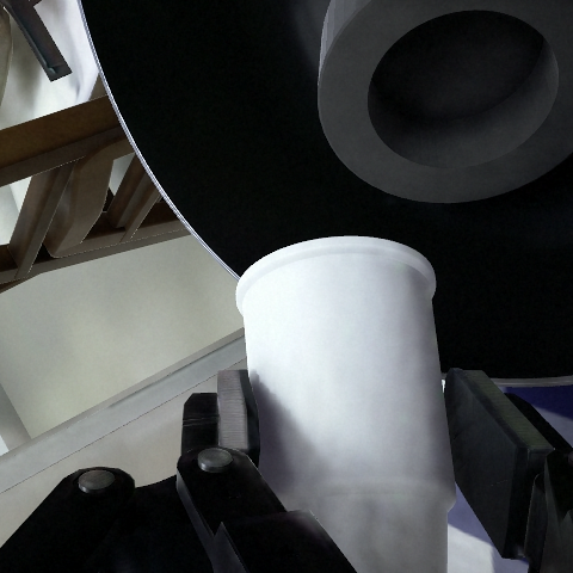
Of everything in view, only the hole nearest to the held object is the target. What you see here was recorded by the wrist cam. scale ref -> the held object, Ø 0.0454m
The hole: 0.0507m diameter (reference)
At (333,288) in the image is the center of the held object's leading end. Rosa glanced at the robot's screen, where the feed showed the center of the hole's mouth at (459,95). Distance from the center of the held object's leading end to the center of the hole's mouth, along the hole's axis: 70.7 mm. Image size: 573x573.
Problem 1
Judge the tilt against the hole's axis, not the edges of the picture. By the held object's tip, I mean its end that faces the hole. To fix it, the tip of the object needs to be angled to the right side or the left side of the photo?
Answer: It needs to be angled to the right side.
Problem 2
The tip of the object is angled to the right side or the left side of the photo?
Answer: It is angled to the left side.
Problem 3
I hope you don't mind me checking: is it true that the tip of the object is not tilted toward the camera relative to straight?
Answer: No
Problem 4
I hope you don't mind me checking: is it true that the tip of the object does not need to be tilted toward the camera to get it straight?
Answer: Yes
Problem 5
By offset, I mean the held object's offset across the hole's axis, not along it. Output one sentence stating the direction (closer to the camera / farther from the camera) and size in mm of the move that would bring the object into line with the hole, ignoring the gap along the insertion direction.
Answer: Move it 2.4 mm closer to the camera.
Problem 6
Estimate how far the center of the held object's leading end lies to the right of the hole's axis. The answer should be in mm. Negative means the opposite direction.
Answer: -33.4
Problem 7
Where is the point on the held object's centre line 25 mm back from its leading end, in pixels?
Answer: (344,389)
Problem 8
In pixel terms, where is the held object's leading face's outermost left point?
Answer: (238,301)
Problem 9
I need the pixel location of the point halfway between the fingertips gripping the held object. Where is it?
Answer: (341,405)
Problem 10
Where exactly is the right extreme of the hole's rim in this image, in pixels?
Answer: (558,84)
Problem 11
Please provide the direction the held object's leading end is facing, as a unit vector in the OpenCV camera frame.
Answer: [0.00, -0.87, 0.50]
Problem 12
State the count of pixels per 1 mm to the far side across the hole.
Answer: 3.1
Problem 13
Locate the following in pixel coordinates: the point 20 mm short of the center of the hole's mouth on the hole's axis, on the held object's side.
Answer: (466,137)
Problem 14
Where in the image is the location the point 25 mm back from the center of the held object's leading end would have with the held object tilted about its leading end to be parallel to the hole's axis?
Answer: (330,374)
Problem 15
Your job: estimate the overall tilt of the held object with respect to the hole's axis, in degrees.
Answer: 16
